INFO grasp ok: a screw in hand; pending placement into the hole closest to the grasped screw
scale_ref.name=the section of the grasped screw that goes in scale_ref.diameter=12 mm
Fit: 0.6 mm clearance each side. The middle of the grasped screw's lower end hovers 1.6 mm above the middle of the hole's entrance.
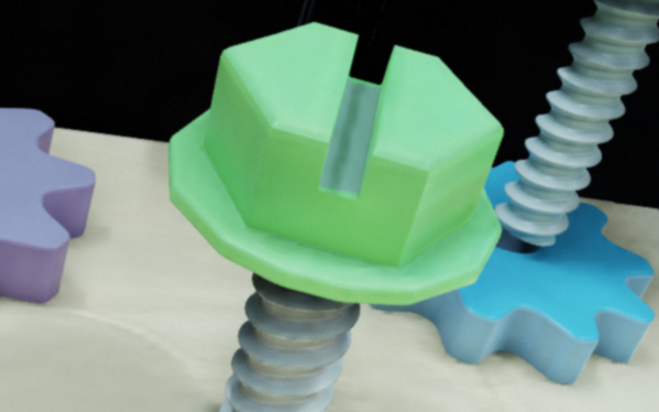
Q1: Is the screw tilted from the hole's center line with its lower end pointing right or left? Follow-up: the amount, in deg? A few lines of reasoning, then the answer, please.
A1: Lower end at (521, 229)
30 mm back along its center line: (603, 57)
If it were straight, that would be at (601, 60)
The difference has a component of 0.7 px right
At about 6.94 px/mm, that's 0.7 / 6.94 = 0.1 mm
Its upper end leans asin(0.1 / 30) = 0° that way
So: 0°
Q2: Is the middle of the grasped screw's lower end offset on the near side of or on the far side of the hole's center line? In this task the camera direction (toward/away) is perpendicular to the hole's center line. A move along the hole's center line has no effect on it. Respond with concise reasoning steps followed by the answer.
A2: Lower end at (521, 229), hole at (503, 228)
Gap along the axis ≈ 1.6 mm
Pushed straight in, it lands at (518, 237)
Its miss has a component of 2.4 px to the near side
Scale that way ≈ 2.8 px/mm
Offset = 2.4 / 2.8 = 0.9 mm
So: near side
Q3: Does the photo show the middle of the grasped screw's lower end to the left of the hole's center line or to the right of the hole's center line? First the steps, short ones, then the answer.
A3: Lower end at (521, 229), hole at (503, 228)
Gap along the axis ≈ 1.6 mm
Pushed straight in, it lands at (518, 237)
Its miss has a component of 17.6 px right
Scale that way ≈ 6.3 px/mm
Offset = 17.6 / 6.3 = 2.8 mm
So: right
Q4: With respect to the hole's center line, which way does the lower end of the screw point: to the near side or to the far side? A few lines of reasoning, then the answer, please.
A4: If it were straight, the screw would be seen about 64° from end-on
It's seen about 68° from end-on
Its upper end leans 68 - 64 = 4° to the far side, so its lower end points to the near side
So: near side
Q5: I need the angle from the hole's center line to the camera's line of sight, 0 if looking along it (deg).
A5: 64
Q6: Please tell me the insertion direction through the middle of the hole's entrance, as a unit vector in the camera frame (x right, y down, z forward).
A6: [-0.31, 0.81, 0.49]
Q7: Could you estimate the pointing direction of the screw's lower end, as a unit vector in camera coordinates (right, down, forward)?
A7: [-0.33, 0.84, 0.43]
